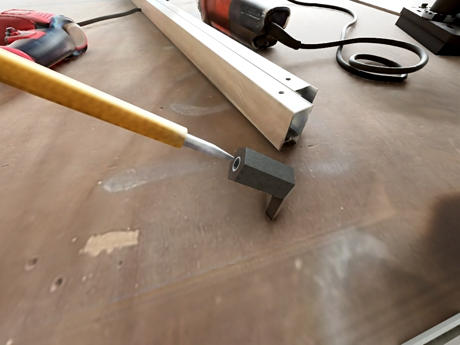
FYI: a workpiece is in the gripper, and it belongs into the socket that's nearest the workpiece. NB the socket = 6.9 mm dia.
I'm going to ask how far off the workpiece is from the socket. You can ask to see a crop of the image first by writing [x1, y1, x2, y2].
[170, 110, 270, 210]
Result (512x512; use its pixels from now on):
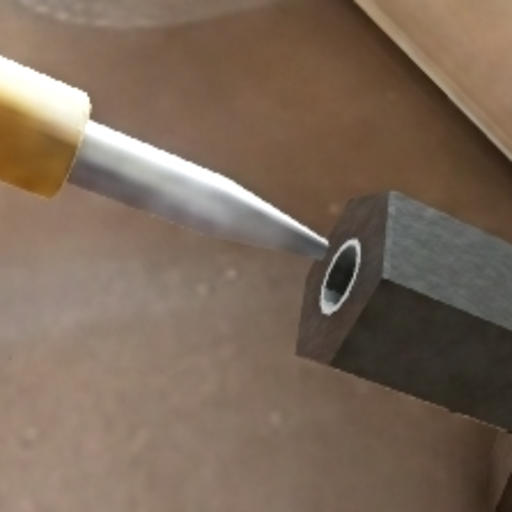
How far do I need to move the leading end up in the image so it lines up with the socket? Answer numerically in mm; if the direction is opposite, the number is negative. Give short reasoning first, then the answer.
Leading end at (323, 250), socket at (339, 276)
Gap along the axis ≈ 2.3 mm
Pushed straight in, it lands at (343, 258)
Its miss has a component of 17.8 px up in the image
Scale that way ≈ 10.04 px/mm
Offset = 17.8 / 10.04 = 1.8 mm
Answer: -1.8
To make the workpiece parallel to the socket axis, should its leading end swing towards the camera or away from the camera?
towards
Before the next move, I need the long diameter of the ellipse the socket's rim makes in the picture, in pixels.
68
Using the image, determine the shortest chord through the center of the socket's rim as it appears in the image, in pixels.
24
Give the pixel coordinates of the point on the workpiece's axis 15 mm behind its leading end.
(185, 194)
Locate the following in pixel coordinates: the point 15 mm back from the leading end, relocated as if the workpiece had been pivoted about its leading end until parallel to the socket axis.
(183, 192)
